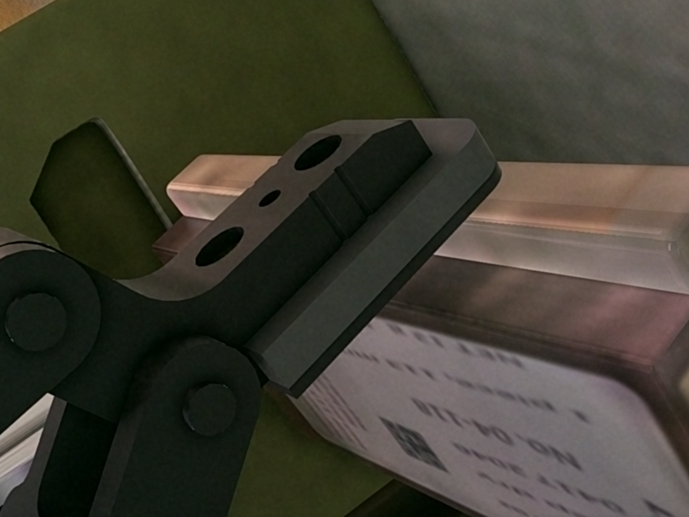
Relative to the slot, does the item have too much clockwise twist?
No.
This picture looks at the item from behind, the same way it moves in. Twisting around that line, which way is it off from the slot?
Counterclockwise.
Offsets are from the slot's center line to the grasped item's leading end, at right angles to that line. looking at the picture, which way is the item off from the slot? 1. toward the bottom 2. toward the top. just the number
1
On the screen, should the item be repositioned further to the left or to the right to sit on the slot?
It should be repositioned further to the left.
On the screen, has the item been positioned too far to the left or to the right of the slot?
It has been positioned too far to the right.
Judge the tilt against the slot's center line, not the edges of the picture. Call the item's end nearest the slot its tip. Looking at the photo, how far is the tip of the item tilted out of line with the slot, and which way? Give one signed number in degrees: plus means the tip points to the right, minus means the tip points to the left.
-15.7°
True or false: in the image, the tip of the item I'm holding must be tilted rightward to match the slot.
True
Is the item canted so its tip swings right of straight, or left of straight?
Left
